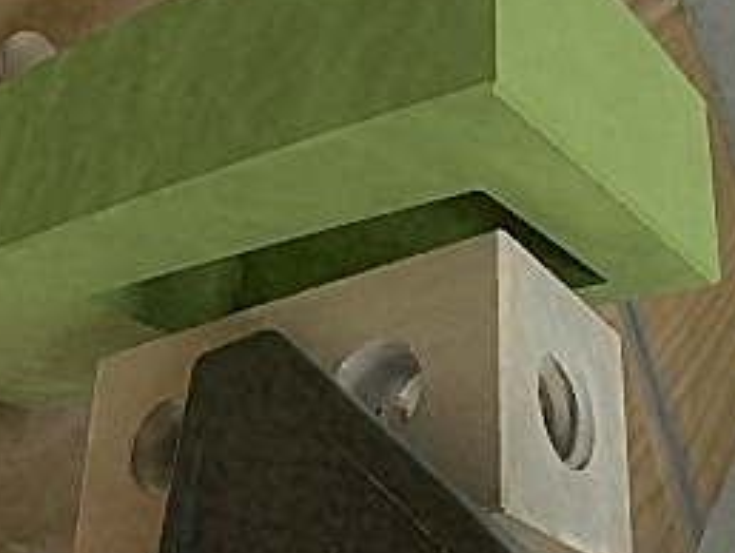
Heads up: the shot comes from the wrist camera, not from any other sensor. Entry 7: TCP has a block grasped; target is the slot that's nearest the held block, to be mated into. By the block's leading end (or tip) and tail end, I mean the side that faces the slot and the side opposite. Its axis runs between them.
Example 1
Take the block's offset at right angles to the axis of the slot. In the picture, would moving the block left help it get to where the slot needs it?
Yes

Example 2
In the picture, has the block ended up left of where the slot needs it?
No

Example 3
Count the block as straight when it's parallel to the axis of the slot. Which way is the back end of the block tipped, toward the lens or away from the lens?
Toward the lens

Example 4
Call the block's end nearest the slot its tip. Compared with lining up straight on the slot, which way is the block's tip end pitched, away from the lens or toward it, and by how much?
Away from the lens, 8°

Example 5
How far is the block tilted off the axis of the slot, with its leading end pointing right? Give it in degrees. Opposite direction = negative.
1
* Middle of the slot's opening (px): [330, 289]
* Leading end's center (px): [347, 345]
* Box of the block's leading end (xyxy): [96, 223, 621, 428]
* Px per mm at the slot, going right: 7.9
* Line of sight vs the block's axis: 64°
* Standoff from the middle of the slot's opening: 7.3 mm
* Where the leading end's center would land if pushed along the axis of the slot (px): [349, 290]
